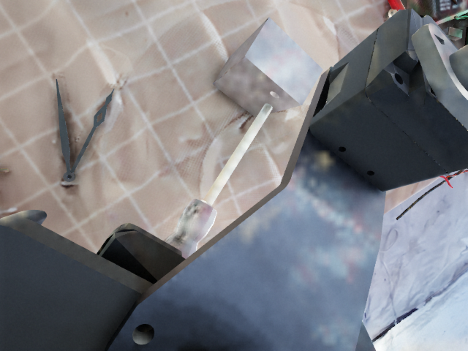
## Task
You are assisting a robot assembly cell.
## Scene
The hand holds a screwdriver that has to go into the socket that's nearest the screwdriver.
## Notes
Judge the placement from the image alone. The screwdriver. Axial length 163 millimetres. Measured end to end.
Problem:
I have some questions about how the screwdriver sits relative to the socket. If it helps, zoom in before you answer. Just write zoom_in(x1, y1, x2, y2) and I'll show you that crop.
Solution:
zoom_in(220, 70, 320, 170)
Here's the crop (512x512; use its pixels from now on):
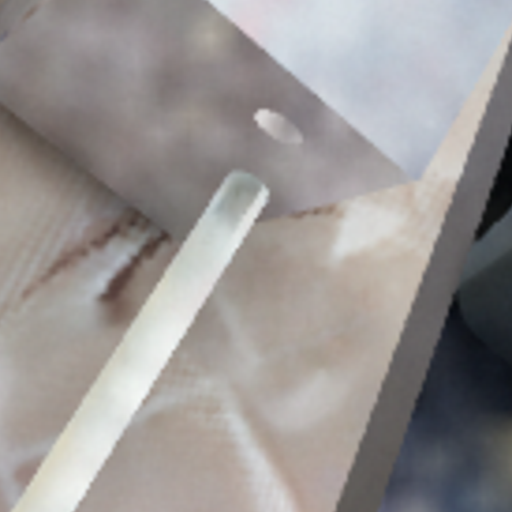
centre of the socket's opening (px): (278, 127)
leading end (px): (247, 187)
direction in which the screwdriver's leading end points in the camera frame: [0.47, -0.82, 0.33]
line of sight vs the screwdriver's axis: 54°
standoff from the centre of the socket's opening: 9.6 mm
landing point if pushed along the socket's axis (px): (282, 128)
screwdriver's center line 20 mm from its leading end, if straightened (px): (173, 311)

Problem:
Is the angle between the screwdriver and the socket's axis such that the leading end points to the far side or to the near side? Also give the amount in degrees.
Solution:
14° to the far side

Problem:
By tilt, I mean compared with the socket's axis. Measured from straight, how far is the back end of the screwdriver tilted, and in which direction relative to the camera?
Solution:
14°, toward the camera

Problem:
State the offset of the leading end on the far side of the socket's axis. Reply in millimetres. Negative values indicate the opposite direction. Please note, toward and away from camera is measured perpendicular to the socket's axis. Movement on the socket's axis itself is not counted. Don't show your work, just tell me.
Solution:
-0.3
